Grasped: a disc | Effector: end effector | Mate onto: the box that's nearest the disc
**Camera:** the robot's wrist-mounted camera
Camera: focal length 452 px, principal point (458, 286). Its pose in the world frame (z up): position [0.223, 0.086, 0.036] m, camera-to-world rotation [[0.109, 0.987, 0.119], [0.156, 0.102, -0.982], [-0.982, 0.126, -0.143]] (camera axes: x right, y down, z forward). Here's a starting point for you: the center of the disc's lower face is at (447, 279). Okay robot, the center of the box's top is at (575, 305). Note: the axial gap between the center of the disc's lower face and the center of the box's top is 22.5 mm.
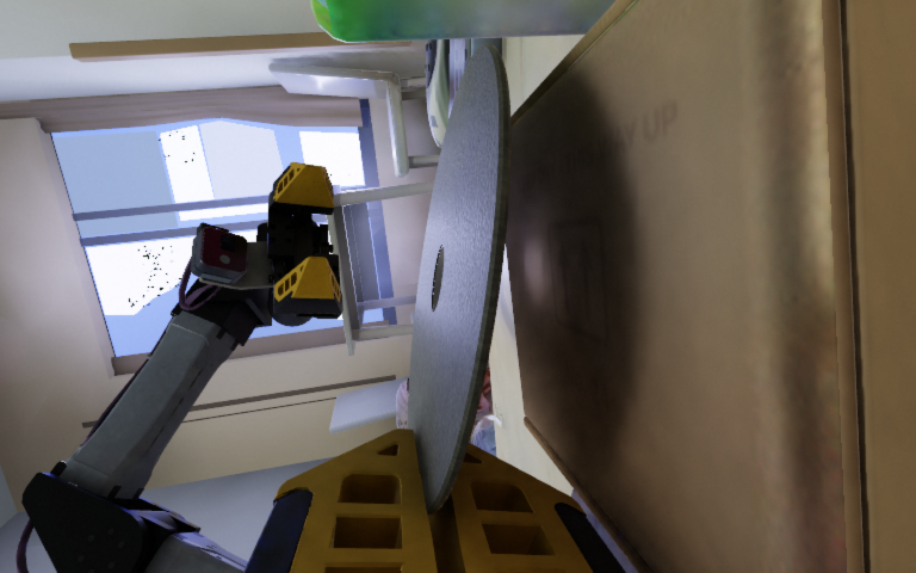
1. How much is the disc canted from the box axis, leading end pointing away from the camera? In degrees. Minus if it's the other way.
3
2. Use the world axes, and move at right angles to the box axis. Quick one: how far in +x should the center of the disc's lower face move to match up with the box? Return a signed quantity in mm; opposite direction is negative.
6
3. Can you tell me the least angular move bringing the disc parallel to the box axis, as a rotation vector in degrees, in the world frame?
[0, 15, 0]
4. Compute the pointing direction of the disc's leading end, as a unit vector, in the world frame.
[0.25, -0.01, -0.97]
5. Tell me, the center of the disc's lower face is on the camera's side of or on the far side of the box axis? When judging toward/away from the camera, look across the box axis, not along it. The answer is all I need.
Far side
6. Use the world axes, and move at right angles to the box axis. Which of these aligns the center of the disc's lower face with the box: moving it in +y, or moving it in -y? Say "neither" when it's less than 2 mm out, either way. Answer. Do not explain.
+y
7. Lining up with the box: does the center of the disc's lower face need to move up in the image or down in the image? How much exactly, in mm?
Down, 9 mm
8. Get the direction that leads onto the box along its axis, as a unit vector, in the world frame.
[0.00, 0.00, -1.00]
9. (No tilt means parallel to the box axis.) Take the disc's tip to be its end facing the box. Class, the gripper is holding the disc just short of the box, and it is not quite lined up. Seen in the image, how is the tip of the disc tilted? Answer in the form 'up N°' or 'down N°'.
down 14°
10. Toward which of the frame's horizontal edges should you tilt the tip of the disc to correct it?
Toward the top edge
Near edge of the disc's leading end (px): (508, 259)
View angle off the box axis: 68°
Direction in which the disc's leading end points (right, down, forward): [0.98, 0.13, 0.18]
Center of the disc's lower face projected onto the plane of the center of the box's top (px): (538, 268)
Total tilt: 15°
